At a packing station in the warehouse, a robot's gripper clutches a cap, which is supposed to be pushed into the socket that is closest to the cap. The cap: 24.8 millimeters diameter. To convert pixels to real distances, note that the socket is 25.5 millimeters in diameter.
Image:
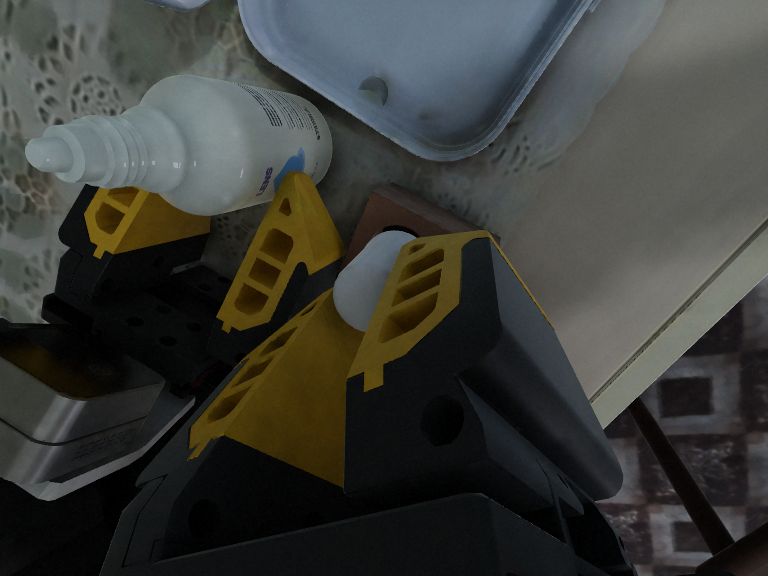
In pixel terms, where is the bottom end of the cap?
(397, 267)

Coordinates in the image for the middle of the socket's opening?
(396, 256)

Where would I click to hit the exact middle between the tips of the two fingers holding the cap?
(386, 278)

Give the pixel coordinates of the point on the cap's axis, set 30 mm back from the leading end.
(366, 299)

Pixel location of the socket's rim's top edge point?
(397, 225)

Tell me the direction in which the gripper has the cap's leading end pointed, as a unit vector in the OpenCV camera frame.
[0.30, -0.34, 0.89]

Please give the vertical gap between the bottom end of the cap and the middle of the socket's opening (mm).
30.6 mm

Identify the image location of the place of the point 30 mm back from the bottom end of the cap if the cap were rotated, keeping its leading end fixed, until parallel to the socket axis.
(369, 300)

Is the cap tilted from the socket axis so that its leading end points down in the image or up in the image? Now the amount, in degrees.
0°

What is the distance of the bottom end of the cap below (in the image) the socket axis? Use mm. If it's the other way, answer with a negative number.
-5.5
